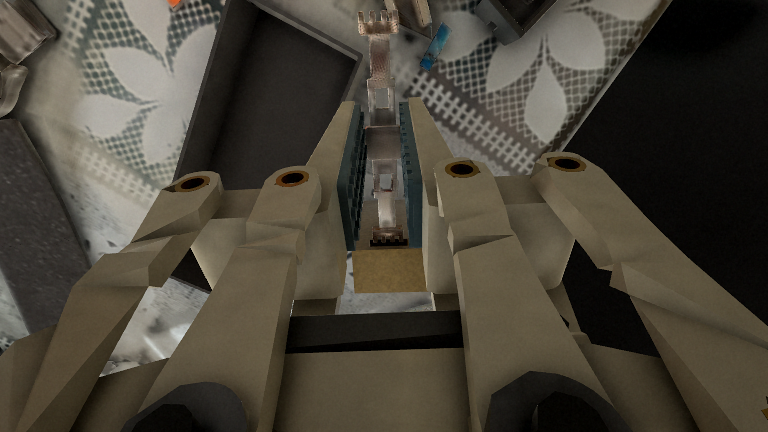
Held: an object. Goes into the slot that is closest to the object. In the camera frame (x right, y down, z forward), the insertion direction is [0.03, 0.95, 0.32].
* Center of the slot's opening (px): x=388, y=242
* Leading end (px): x=388, y=240
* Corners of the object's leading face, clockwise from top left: x=373, y=239, x=402, y=238, x=403, y=242, x=373, y=243
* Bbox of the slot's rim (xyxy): [368, 238, 408, 246]
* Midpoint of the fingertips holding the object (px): x=382, y=131
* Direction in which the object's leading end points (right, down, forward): [0.04, 0.90, 0.43]
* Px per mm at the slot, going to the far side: 0.9
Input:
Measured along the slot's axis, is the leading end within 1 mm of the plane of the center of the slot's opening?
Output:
Yes
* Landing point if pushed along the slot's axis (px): x=388, y=242
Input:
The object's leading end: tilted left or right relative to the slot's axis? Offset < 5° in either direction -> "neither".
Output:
neither
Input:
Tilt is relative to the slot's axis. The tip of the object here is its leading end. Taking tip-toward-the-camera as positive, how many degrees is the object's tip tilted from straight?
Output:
-7 degrees
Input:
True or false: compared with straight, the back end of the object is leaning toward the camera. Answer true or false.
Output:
true
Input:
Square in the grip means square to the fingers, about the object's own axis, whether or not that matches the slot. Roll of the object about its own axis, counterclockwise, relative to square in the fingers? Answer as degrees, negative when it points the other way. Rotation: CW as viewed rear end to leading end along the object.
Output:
1
